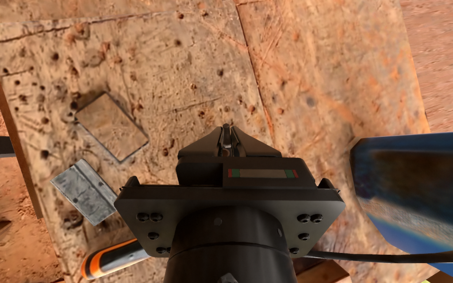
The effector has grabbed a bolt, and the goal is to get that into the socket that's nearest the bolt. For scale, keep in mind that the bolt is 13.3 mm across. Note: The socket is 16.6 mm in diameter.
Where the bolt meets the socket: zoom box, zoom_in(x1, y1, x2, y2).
zoom_in(180, 100, 280, 200)
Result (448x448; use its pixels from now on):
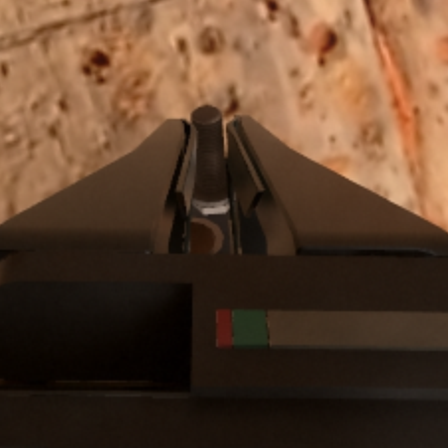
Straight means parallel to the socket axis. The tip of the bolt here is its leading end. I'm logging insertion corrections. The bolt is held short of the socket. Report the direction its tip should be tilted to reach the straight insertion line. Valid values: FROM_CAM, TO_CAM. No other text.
TO_CAM
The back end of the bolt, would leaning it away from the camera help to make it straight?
Yes
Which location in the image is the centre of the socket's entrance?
(182,241)
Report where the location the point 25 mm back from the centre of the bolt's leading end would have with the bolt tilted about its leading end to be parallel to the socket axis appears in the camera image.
(199,110)
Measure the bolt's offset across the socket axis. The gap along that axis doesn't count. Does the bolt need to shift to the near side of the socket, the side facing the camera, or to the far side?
near
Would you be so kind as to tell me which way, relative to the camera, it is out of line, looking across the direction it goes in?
Away from the camera
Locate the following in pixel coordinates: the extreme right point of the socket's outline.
(215,236)
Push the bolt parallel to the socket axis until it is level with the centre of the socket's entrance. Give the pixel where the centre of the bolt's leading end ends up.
(217,229)
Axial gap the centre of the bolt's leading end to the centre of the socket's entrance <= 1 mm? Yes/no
no
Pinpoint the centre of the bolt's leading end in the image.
(213,202)
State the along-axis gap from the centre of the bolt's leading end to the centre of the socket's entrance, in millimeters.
8.0 mm
